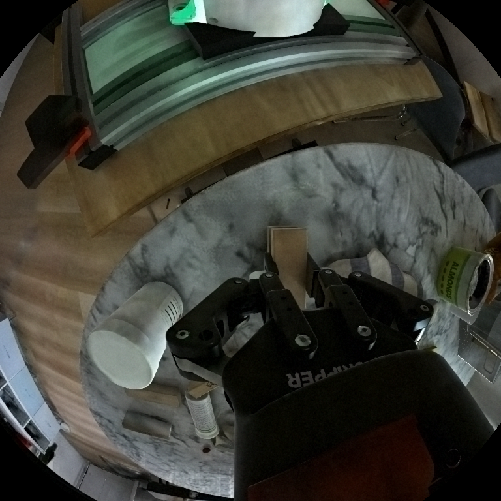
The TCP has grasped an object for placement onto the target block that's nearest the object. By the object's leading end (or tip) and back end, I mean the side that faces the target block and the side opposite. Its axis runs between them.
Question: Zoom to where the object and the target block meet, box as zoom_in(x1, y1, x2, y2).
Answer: zoom_in(200, 190, 360, 350)
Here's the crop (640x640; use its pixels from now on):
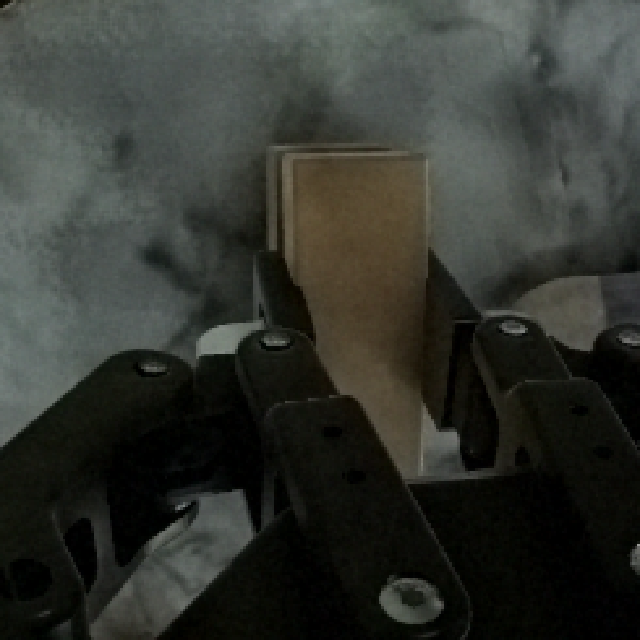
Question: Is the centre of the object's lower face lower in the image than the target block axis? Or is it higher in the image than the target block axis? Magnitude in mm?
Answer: 0 mm
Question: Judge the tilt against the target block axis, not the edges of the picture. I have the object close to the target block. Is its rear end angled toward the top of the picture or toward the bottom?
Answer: Top
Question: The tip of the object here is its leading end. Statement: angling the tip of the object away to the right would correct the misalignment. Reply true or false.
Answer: false
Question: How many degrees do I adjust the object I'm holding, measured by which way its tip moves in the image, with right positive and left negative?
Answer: -2°
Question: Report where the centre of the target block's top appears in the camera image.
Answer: [336, 323]
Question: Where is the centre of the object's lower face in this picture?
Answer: [347, 342]
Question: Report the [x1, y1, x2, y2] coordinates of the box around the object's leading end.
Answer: [281, 151, 408, 515]
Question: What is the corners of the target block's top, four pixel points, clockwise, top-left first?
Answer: [275, 148], [395, 146], [385, 475], [277, 485]
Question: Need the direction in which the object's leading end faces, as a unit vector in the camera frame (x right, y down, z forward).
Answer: [-0.03, -0.15, 0.99]
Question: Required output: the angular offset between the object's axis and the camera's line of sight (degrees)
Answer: 19 degrees
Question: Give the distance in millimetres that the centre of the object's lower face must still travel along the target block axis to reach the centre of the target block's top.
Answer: 12 mm
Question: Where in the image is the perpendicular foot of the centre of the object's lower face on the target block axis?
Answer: [349, 340]
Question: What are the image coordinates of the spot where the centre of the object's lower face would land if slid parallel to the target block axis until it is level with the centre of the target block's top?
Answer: [333, 325]
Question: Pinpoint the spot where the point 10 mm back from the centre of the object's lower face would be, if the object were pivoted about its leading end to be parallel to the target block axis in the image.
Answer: [359, 358]
